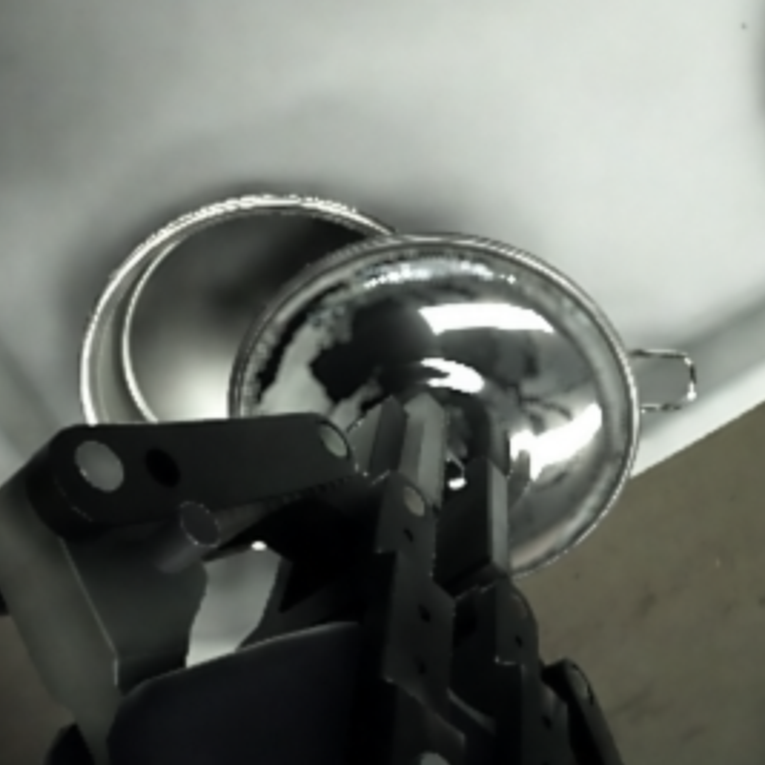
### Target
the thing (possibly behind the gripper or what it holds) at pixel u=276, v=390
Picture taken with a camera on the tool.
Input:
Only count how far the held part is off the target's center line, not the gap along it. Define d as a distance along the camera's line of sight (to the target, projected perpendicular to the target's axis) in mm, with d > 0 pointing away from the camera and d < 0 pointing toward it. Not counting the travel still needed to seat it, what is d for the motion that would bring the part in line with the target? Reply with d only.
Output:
-9
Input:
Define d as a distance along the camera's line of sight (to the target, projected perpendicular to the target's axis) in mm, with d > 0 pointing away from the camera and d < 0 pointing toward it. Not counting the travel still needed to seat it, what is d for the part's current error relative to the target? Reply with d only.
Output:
9
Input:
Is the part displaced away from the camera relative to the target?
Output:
Yes
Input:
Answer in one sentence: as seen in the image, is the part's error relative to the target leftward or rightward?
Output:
Its error is rightward.
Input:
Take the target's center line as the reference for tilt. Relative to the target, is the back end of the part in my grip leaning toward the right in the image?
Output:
No
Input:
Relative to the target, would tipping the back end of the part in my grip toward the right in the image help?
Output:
Yes
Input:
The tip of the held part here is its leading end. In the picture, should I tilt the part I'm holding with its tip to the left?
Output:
Yes
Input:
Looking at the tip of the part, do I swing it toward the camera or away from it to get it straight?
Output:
Toward
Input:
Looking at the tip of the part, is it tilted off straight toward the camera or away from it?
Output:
Away
